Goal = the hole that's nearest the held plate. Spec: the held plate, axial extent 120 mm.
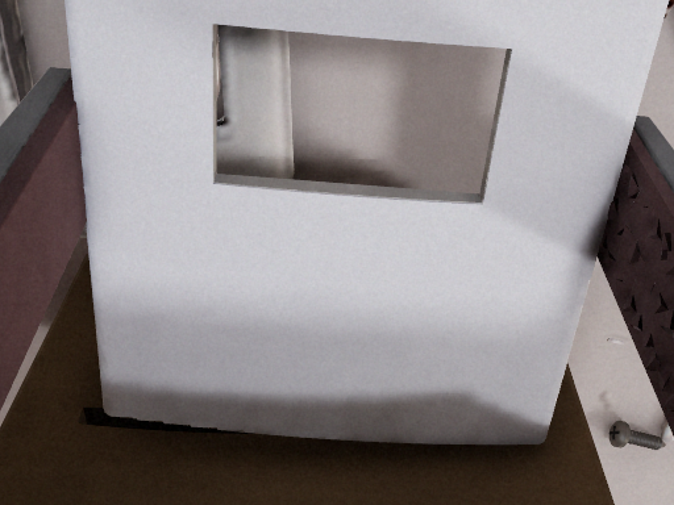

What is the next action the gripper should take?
Tilt the held plate's back end 5° left, pivoting on its leading end. Shift the held plate 6 mm left and 7 mm farther from the camera. Then guide it straight in.

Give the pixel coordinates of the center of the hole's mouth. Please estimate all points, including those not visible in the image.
(291, 420)

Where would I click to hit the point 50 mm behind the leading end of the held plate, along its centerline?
(349, 176)

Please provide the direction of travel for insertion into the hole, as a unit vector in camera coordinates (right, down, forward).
[0.01, 0.82, 0.57]

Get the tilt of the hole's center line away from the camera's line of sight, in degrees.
49°

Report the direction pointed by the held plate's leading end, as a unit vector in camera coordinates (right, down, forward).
[-0.08, 0.83, 0.56]

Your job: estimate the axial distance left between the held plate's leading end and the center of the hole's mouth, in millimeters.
4 mm

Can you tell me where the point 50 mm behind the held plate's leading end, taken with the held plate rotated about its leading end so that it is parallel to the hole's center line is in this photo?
(319, 177)

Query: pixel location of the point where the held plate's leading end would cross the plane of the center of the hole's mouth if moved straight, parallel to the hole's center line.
(326, 444)
